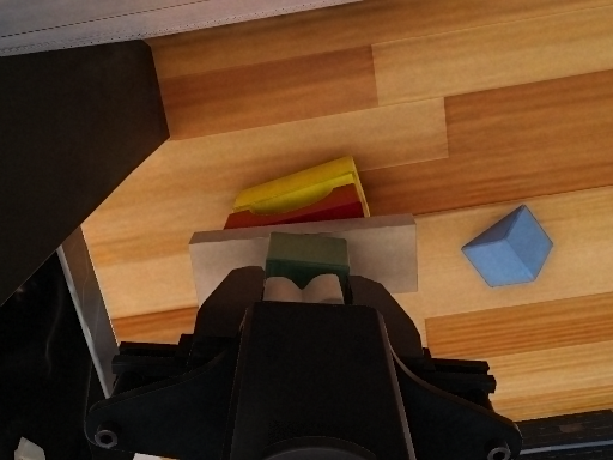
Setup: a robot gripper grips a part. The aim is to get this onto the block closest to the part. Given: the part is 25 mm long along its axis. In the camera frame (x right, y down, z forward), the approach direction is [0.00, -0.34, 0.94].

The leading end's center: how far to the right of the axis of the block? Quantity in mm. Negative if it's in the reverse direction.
-0.1

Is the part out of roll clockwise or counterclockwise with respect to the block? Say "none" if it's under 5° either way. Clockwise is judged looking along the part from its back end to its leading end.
Counterclockwise

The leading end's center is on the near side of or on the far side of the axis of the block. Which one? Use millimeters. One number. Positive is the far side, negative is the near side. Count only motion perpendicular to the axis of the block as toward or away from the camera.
-0.4

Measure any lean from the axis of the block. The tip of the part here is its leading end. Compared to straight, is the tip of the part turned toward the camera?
No

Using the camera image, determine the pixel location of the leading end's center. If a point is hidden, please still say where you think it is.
(302,309)

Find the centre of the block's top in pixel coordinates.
(303,301)

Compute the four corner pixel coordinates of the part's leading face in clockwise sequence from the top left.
(265,275), (338,272), (339,342), (268,344)

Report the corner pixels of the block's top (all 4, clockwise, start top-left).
(266,258), (350,267), (338,341), (258,333)

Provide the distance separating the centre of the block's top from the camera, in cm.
20.5 cm

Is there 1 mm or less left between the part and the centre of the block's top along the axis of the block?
No

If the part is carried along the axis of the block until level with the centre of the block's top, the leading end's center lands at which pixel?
(303,300)

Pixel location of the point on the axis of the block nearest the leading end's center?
(303,310)
